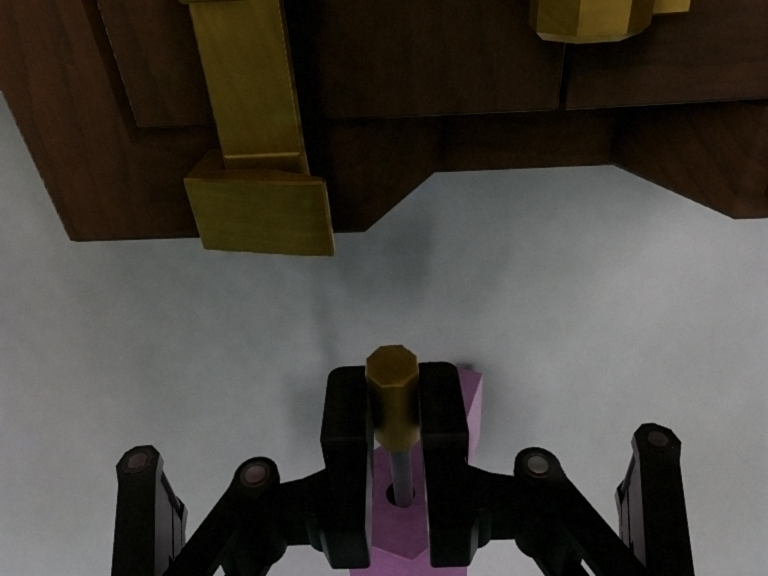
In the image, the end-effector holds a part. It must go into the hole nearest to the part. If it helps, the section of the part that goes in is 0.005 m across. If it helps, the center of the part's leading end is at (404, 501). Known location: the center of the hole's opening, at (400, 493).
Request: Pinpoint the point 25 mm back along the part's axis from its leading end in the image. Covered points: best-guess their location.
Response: (400, 460)
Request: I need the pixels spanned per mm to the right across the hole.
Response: 3.5
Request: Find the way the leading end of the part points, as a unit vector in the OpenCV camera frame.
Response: [0.06, 0.68, 0.73]
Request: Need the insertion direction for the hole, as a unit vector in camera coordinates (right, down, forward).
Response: [0.07, 0.82, 0.57]
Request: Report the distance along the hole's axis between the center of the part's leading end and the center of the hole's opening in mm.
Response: 1.5 mm
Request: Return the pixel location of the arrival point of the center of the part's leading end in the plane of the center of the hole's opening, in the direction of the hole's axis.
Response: (404, 504)
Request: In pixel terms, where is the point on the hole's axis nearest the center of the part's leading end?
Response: (400, 490)
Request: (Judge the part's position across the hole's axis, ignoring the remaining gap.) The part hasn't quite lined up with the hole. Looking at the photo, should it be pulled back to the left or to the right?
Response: It should be pulled back to the left.
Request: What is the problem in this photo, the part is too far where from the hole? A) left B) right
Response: B
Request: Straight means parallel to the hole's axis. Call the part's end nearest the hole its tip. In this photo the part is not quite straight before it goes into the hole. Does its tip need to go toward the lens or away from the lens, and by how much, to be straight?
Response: Toward the lens, 12°
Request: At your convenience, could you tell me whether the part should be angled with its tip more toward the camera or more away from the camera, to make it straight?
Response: Toward
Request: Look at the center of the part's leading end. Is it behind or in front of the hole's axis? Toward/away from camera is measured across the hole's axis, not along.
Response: in front
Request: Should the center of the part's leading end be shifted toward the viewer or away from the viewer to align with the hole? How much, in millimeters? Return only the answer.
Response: 3.5 mm away
